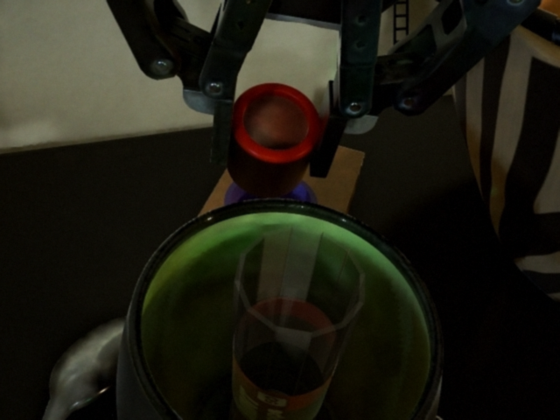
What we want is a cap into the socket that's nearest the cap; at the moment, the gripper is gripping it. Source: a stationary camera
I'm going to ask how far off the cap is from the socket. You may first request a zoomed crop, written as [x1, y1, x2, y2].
[140, 30, 420, 310]
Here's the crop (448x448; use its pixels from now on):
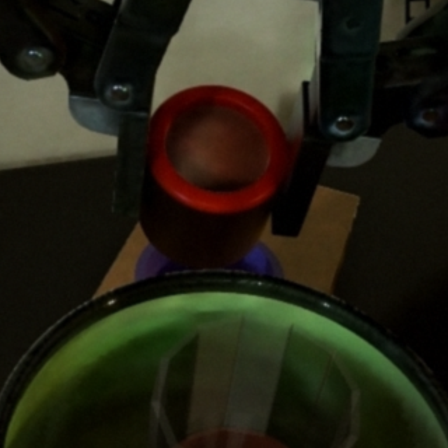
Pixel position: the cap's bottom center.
(202, 209)
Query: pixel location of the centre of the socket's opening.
(209, 275)
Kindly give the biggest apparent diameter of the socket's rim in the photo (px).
131 px
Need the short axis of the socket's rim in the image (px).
95 px
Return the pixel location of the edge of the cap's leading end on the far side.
(210, 153)
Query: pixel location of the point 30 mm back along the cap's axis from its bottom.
(217, 156)
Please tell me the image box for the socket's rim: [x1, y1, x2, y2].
[144, 230, 275, 325]
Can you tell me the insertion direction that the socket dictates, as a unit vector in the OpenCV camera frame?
[-0.09, 0.68, 0.73]
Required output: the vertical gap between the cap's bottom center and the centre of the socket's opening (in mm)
33.4 mm
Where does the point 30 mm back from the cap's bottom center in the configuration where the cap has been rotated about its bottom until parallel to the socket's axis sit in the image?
(210, 126)
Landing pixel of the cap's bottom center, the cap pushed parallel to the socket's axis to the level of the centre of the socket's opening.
(194, 286)
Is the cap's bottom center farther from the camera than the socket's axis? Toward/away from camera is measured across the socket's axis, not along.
No
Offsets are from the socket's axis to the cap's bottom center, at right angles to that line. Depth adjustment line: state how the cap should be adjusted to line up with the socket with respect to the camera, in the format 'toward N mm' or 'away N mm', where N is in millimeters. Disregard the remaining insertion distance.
away 5.8 mm
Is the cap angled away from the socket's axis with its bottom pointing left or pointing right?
Left
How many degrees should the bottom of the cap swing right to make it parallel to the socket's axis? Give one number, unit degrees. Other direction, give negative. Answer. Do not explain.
5
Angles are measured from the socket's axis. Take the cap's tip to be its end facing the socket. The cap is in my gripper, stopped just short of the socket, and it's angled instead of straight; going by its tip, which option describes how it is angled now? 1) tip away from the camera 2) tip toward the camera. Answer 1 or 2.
1
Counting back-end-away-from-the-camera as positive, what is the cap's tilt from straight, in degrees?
-20 degrees
